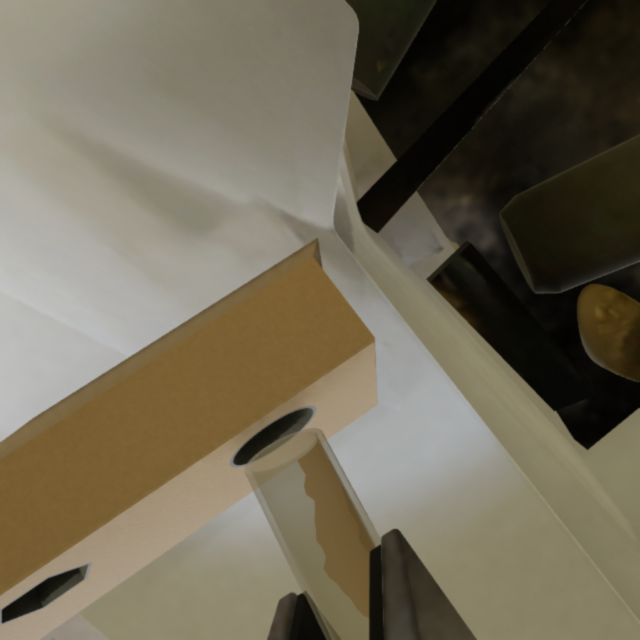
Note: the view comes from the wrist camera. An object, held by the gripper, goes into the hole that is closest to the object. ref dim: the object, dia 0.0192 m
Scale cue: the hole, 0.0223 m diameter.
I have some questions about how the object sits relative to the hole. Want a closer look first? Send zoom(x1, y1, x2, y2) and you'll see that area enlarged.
zoom(110, 280, 470, 640)
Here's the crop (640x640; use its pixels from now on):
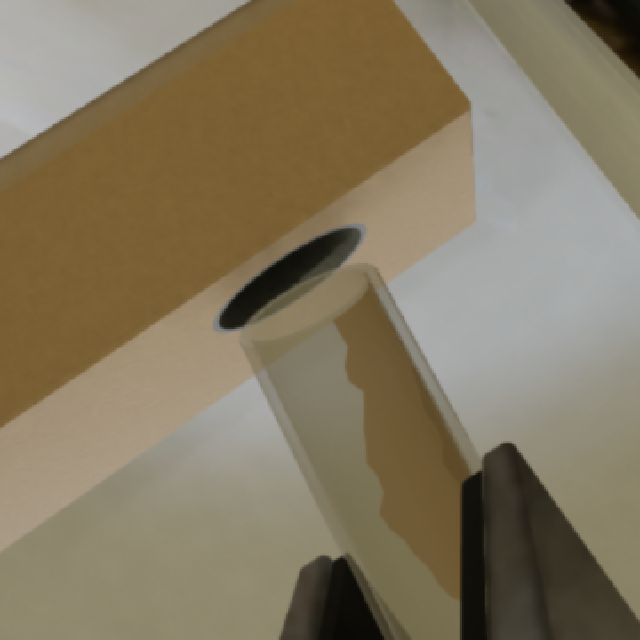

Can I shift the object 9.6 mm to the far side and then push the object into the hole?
Not yet. Tilt the object's rear end 6° right and 4° to the far side, pivoting on its leading end. Then make that move, and guide it straight in.

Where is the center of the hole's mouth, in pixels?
(291, 279)

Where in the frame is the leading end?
(308, 305)

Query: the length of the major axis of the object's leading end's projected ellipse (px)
155 px

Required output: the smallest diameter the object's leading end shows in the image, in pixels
45 px

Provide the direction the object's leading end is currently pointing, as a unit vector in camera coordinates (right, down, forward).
[-0.46, -0.78, 0.42]

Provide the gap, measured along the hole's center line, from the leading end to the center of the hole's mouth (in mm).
6.4 mm

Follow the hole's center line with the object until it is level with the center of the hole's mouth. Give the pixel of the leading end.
(281, 263)

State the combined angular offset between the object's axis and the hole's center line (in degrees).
7°
